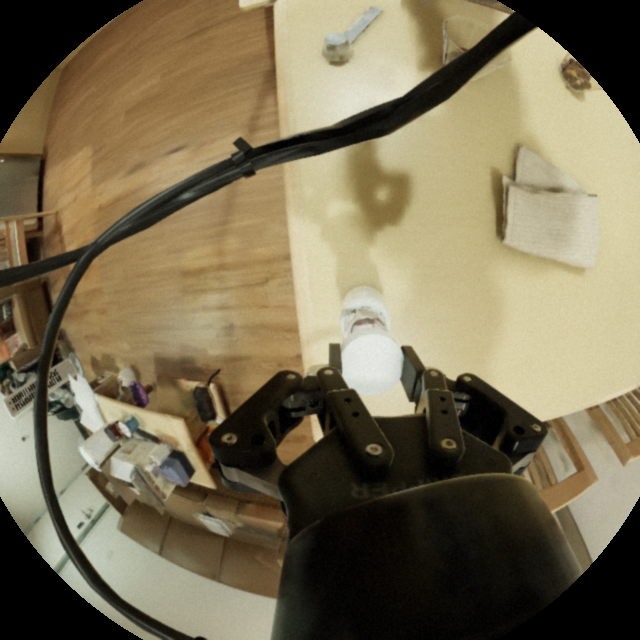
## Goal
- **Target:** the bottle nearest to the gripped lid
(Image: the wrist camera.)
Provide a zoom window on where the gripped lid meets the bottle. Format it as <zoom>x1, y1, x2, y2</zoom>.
<zoom>300, 290, 420, 410</zoom>
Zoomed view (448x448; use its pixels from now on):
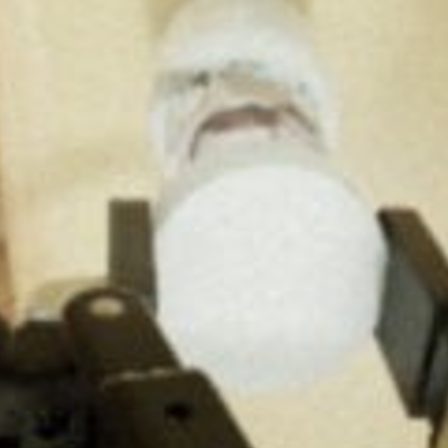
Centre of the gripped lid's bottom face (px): (256, 251)
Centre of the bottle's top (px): (250, 175)
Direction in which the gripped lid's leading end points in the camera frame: [0.06, -0.22, 0.97]
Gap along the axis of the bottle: 37.1 mm
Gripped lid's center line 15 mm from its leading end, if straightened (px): (259, 290)
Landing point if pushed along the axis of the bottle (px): (251, 176)
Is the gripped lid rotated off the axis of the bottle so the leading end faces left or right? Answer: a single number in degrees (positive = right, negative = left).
-6
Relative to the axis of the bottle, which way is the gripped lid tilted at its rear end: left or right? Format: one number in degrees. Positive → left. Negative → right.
-6
